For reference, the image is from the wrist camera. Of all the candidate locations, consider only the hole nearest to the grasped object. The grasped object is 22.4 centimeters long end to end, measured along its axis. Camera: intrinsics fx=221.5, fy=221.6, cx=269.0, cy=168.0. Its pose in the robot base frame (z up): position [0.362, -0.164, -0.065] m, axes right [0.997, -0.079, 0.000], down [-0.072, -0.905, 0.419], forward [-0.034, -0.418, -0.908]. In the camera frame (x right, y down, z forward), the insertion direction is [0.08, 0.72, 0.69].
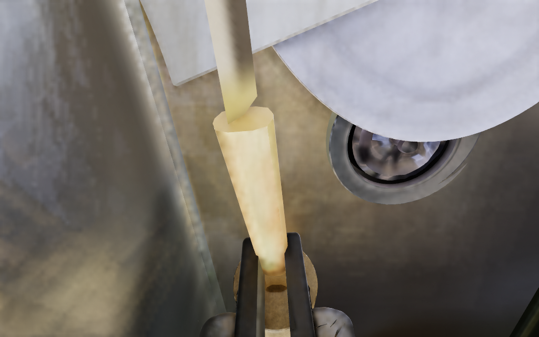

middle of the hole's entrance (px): x=274, y=279
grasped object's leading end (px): x=274, y=263
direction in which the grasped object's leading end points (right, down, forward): [0.09, 0.73, 0.68]
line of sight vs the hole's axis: 19.6°
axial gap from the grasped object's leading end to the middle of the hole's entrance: 27 mm
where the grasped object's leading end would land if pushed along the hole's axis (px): x=277, y=285
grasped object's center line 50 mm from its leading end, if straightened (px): x=263, y=186
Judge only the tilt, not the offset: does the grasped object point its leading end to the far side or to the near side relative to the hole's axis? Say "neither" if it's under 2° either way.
neither
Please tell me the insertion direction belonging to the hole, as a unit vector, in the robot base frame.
[0.00, -0.94, -0.33]
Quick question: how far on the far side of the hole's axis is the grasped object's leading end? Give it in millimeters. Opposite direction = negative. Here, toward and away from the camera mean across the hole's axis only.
-3
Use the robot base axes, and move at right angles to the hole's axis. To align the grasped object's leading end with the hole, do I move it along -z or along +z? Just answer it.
-z
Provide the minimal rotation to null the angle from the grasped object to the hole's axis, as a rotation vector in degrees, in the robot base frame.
[1, 0, -1]
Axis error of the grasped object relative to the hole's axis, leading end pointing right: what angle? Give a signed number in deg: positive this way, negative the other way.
0.5
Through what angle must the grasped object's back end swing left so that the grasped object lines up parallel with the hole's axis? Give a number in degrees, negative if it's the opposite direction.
-0.5
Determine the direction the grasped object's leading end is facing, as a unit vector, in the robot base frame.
[0.01, -0.95, -0.31]
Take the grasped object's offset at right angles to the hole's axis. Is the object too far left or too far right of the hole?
right
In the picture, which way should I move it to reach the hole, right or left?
left
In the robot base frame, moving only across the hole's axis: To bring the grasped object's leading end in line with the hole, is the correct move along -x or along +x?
-x
